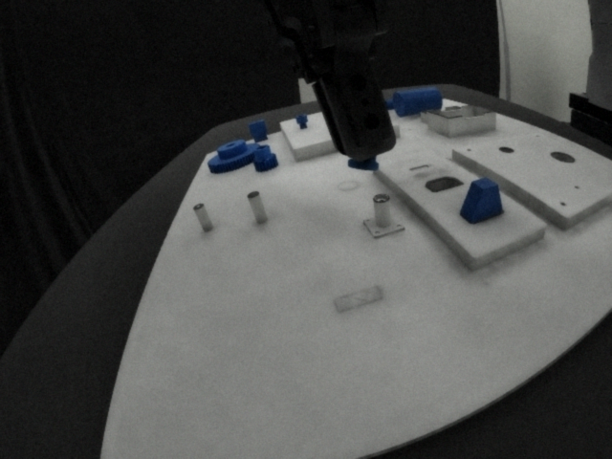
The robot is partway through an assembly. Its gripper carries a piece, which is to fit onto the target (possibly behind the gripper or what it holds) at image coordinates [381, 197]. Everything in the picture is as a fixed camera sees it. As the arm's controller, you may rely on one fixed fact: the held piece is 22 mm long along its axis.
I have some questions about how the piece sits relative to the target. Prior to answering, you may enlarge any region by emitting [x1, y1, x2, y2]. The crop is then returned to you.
[320, 140, 420, 240]
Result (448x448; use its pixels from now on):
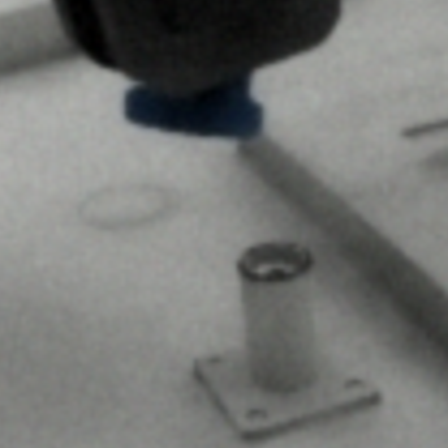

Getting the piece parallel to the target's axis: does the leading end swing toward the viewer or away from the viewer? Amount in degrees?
Away, 16 deg

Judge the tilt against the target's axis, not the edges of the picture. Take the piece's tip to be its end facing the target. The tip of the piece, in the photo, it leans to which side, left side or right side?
left

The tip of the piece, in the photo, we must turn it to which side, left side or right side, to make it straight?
right

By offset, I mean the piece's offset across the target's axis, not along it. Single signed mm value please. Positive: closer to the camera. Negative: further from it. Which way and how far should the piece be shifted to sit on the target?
-2.4

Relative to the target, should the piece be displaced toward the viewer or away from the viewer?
Away from the viewer

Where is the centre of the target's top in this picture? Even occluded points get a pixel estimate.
(274, 259)

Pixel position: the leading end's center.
(192, 127)

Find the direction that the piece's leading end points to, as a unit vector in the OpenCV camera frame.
[-0.07, 0.93, 0.35]

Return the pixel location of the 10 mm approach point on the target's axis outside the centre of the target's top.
(266, 178)

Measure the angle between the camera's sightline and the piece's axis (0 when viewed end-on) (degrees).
83 deg

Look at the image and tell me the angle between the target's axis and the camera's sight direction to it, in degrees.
61 deg

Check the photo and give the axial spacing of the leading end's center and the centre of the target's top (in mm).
17.8 mm

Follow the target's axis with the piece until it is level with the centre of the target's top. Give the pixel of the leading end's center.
(211, 276)
